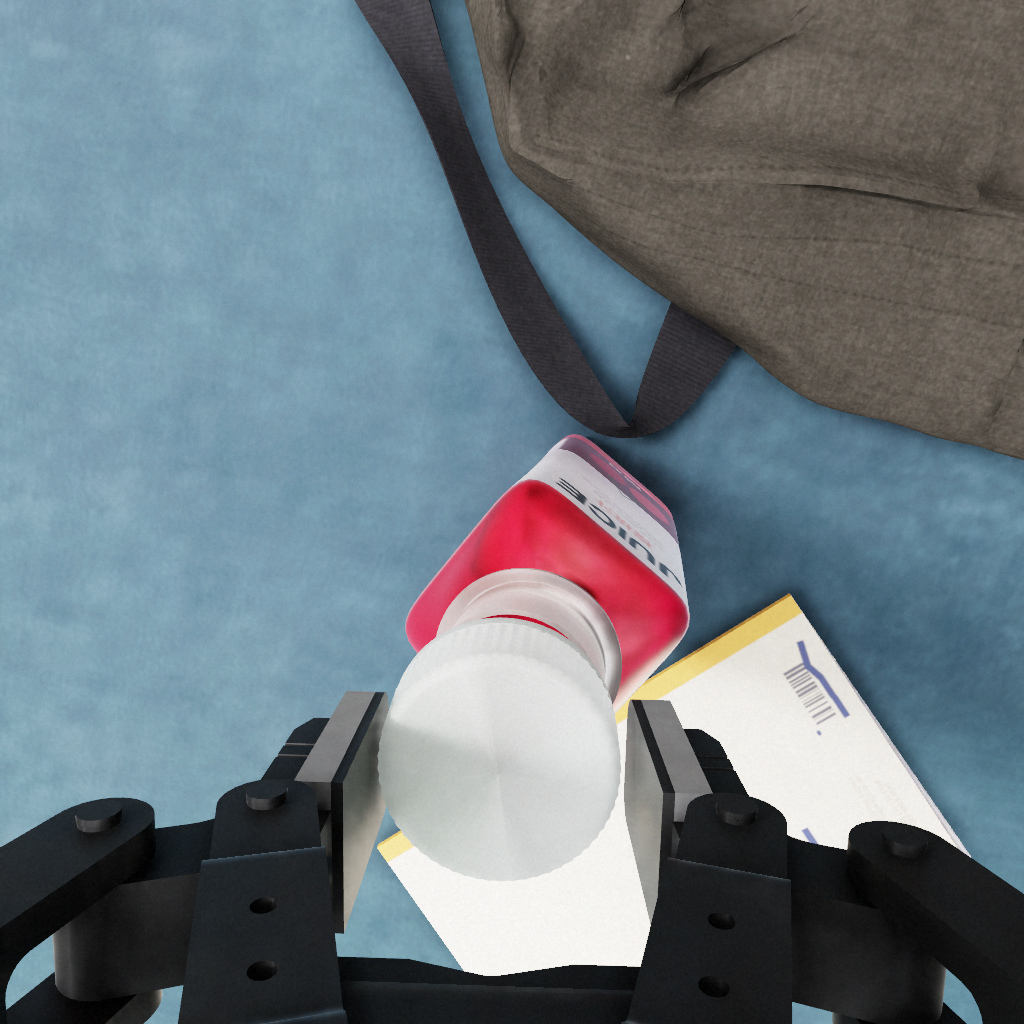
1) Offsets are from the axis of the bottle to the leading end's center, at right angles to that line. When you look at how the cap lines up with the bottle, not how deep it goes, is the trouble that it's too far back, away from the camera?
Yes
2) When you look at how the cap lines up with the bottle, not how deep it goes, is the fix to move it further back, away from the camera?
No
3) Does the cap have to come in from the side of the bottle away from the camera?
Yes
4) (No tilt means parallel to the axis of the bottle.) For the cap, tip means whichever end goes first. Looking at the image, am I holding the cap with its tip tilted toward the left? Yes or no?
Yes
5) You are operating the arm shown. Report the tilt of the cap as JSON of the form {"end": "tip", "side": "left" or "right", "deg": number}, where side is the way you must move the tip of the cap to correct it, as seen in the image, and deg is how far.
{"end": "tip", "side": "right", "deg": 7.0}
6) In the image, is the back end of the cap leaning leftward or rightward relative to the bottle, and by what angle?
Rightward, 7.0°
